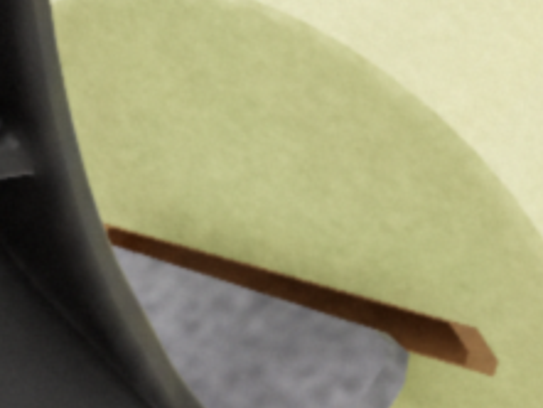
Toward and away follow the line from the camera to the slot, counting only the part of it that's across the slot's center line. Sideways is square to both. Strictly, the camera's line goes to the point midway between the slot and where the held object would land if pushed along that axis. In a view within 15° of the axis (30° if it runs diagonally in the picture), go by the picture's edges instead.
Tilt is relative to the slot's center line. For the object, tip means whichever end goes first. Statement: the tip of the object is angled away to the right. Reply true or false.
false

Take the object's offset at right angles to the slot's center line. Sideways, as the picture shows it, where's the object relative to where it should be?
Too far left

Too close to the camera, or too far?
Too close.

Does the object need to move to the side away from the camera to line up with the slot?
Yes

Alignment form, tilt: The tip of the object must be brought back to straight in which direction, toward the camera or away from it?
The tip must be brought back 5° away from the camera.
